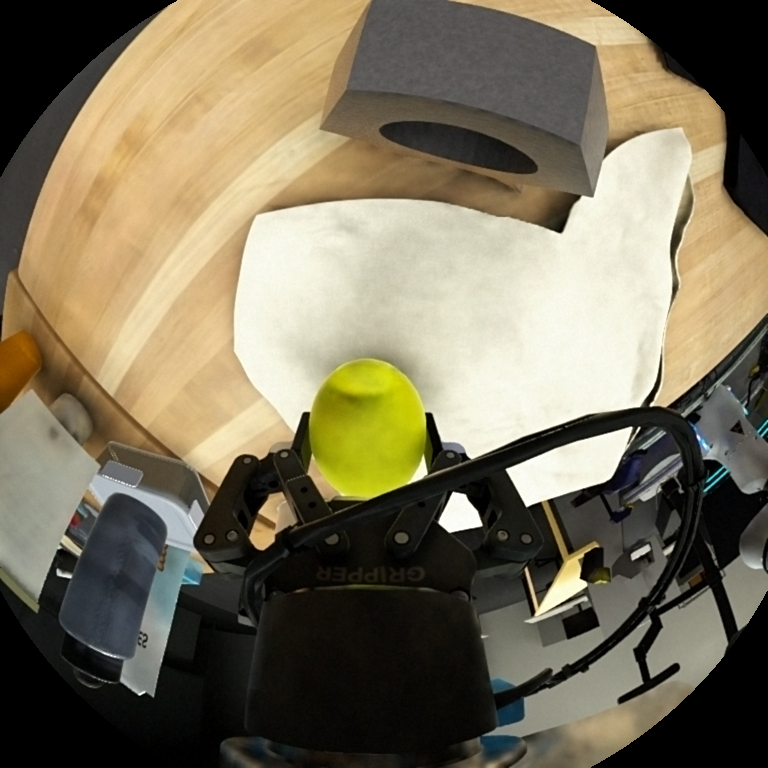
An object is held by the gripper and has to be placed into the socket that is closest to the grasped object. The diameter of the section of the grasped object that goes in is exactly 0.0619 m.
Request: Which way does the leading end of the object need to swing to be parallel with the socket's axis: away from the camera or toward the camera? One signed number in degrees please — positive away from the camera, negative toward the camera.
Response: +7.2
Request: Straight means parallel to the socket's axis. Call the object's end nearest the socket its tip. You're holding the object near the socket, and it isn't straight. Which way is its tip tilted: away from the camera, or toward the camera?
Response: toward
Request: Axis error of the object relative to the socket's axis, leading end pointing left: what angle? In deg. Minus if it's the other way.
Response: +9.4
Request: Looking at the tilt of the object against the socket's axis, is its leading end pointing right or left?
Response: Left
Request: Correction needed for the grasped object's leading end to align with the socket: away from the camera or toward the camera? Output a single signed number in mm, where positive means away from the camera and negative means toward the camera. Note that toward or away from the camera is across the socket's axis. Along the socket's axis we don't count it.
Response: -0.9
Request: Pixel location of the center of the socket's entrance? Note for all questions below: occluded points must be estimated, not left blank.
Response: [458, 148]
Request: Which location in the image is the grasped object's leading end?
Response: [365, 368]
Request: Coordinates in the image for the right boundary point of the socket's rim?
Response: [533, 173]
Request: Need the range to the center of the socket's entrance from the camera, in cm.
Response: 13.0 cm
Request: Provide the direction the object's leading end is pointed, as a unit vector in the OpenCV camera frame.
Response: [0.01, -0.76, -0.65]
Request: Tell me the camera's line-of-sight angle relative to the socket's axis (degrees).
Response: 77.0 degrees
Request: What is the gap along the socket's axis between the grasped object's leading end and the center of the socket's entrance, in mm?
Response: 108.4 mm
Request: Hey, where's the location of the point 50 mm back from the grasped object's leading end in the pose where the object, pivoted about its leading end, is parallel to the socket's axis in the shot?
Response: [352, 438]
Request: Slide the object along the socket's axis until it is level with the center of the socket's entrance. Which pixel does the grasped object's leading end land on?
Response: [412, 138]
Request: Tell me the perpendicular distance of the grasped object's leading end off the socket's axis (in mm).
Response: 18.4 mm
